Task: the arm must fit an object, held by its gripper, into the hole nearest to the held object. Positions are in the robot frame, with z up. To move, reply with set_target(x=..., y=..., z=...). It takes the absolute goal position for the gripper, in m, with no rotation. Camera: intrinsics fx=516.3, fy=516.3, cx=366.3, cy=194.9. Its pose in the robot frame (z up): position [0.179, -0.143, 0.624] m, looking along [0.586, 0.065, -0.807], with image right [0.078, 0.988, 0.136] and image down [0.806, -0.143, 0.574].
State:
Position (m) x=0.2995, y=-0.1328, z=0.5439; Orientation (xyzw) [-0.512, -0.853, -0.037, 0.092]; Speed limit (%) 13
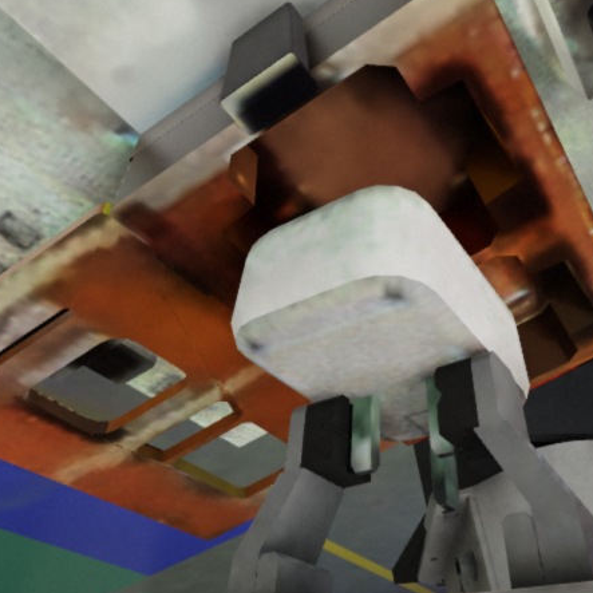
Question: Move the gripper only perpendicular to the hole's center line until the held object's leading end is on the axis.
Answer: set_target(x=0.2899, y=-0.1322, z=0.5439)

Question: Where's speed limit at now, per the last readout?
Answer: 13%

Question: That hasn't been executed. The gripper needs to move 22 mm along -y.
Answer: set_target(x=0.2995, y=-0.1548, z=0.5439)
